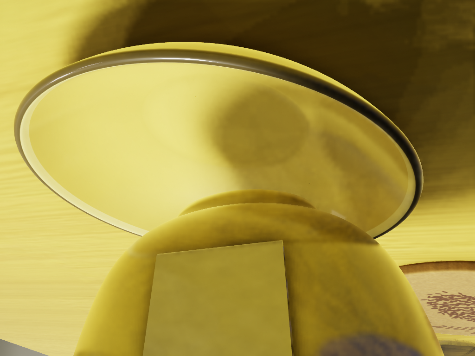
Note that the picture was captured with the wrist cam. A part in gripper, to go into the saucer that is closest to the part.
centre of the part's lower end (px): (247, 220)
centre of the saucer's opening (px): (216, 186)
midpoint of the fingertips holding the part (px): (233, 299)
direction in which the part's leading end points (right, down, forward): [-0.04, -0.88, 0.47]
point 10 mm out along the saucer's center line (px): (209, 224)
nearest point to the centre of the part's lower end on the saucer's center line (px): (211, 216)
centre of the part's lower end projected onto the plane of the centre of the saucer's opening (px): (251, 190)
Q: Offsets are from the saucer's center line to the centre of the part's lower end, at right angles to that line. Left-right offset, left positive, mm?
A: -9 mm
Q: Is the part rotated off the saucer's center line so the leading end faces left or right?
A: left
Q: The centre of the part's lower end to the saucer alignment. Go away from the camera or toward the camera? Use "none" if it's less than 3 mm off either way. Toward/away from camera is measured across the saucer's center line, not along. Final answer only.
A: none
